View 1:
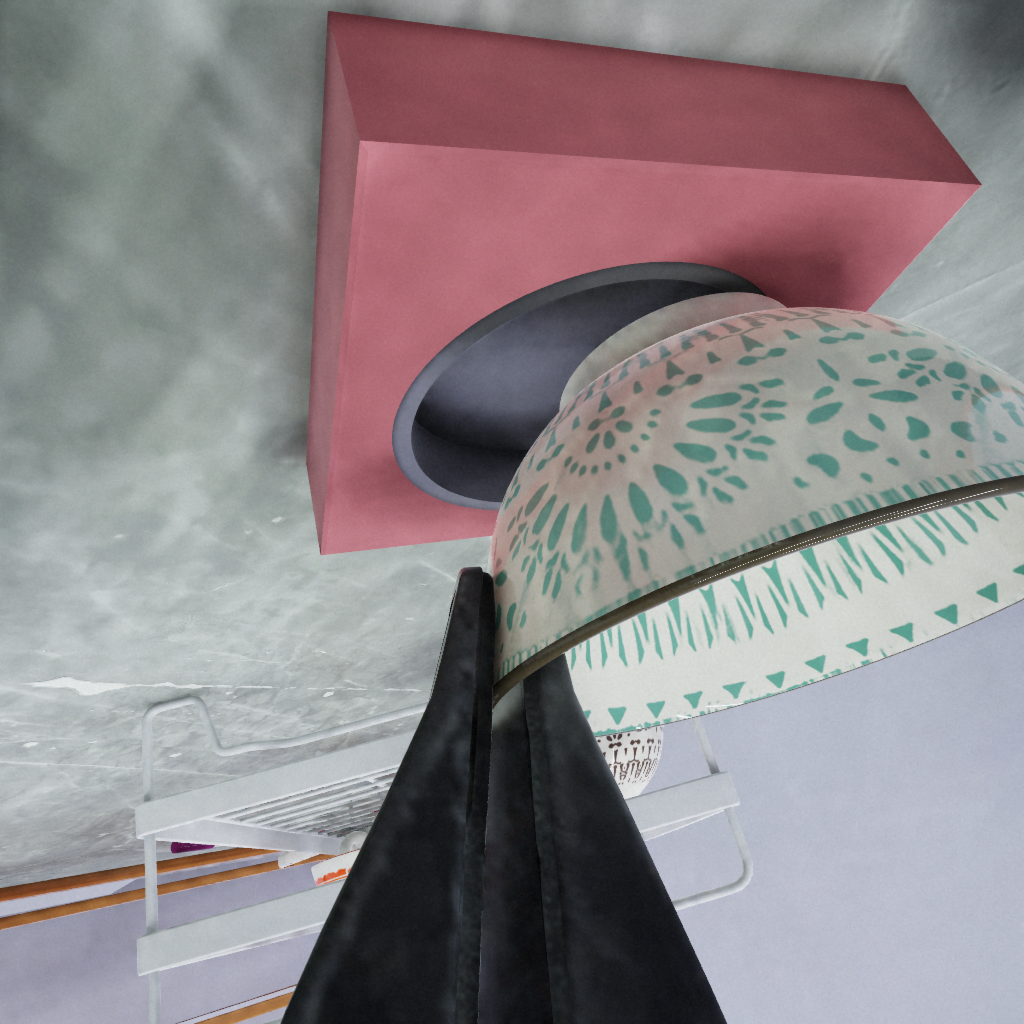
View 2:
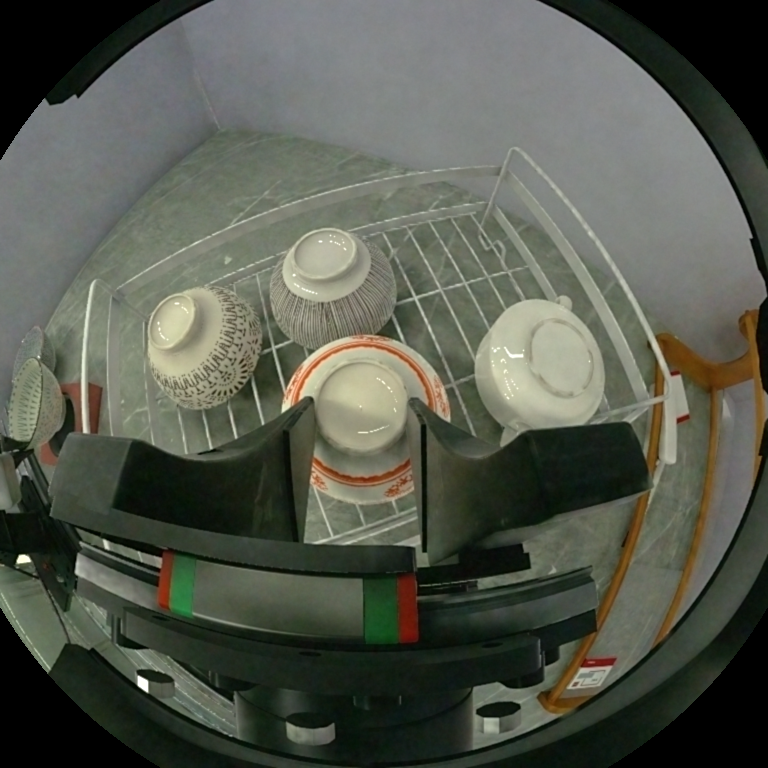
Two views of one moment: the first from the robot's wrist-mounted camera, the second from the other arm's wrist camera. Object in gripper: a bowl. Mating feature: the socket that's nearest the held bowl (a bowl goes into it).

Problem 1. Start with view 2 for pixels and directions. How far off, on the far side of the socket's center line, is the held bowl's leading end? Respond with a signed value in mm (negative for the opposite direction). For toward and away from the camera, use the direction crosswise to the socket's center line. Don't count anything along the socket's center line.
13.8
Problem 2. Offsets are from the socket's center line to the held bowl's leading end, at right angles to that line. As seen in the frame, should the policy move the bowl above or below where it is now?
Below
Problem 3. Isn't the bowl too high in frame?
Yes
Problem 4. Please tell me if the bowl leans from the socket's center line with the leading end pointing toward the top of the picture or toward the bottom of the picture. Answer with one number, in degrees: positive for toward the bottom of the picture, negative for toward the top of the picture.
0
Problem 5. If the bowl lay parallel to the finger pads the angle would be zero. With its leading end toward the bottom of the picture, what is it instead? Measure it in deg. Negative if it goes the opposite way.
14
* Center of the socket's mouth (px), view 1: x=587, y=412
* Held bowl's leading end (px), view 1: x=675, y=378
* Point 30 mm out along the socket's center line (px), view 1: x=629, y=528
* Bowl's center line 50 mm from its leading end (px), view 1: x=763, y=585
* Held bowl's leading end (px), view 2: x=57, y=412
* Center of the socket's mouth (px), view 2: x=60, y=424
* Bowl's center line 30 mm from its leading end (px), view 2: x=41, y=407
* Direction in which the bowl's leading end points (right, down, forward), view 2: [-0.02, 0.24, 0.97]
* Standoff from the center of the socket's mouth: 1.2 mm
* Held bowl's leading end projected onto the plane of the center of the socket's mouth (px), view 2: x=57, y=412
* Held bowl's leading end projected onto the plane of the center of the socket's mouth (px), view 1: x=673, y=374
